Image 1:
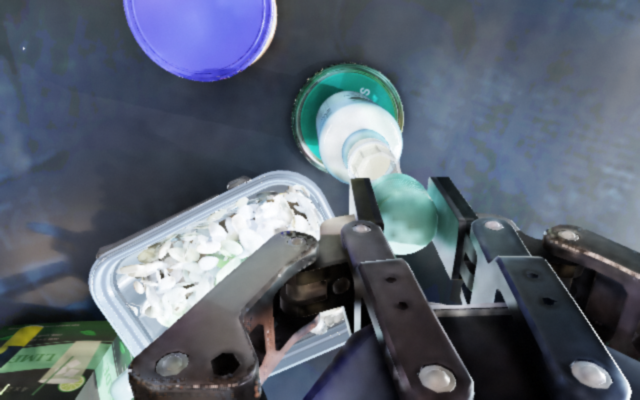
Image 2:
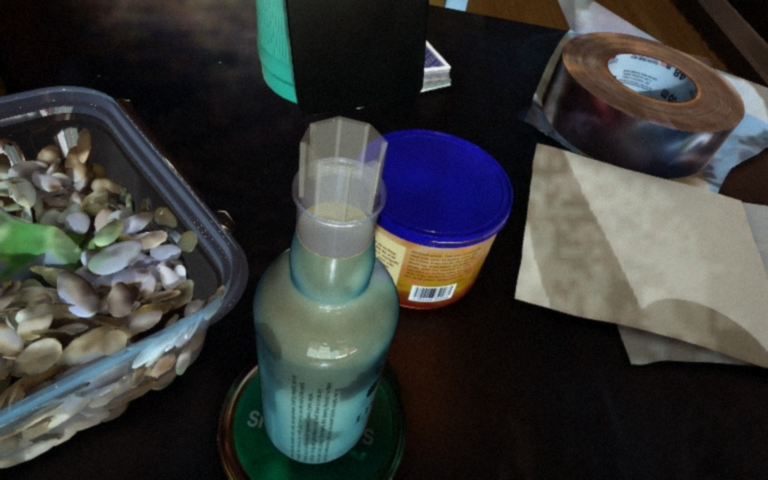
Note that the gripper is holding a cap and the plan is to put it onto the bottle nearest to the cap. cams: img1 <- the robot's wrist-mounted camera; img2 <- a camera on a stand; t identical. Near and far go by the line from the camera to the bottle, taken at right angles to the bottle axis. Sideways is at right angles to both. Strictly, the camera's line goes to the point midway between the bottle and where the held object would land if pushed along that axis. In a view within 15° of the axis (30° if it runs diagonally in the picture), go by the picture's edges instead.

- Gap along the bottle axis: 20.0 mm
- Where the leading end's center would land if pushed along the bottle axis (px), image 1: (385, 188)
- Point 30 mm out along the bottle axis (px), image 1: (391, 196)
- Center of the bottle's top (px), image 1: (378, 175)
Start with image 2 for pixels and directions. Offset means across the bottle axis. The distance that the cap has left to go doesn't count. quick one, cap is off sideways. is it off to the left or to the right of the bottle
to the left
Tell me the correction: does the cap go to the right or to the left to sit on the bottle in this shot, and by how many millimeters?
To the right, 5.0 millimeters
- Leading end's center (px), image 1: (394, 203)
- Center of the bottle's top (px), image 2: (344, 142)
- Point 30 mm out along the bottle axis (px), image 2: (357, 16)
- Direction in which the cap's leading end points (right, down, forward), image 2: [-0.10, 0.66, 0.74]
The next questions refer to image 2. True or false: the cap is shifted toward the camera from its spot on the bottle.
True
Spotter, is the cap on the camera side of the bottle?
Yes
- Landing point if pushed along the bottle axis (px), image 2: (321, 152)
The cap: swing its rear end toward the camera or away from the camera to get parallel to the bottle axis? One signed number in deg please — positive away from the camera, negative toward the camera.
0
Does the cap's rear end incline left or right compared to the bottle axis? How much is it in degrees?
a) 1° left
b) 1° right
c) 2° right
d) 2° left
d
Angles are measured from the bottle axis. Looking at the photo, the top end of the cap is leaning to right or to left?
left
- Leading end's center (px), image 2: (327, 73)
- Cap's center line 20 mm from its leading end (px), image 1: (404, 223)
